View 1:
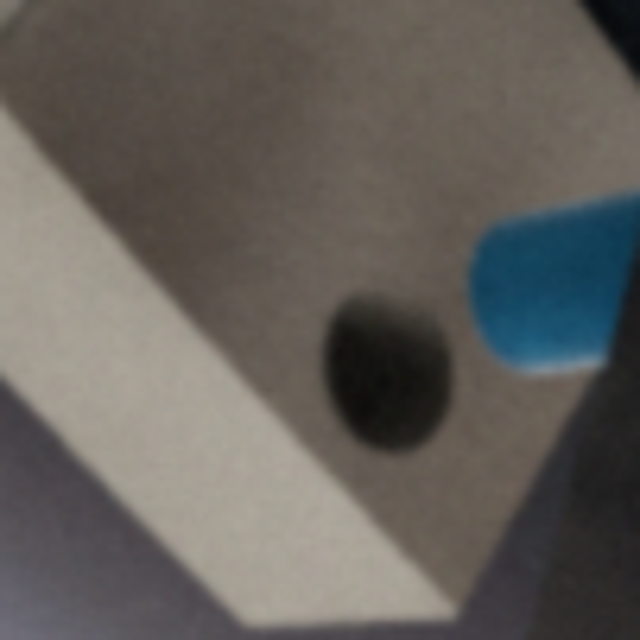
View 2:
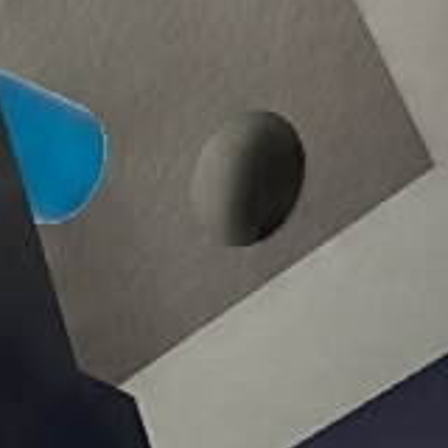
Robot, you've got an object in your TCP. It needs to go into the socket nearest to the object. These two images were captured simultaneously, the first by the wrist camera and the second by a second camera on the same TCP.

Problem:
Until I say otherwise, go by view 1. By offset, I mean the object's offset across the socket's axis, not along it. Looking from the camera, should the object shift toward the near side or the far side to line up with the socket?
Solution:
Far side
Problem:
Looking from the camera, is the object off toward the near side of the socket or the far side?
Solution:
Near side
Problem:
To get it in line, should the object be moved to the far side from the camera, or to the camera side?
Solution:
To the far side from the camera, 4.4 mm.
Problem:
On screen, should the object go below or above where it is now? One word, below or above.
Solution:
below
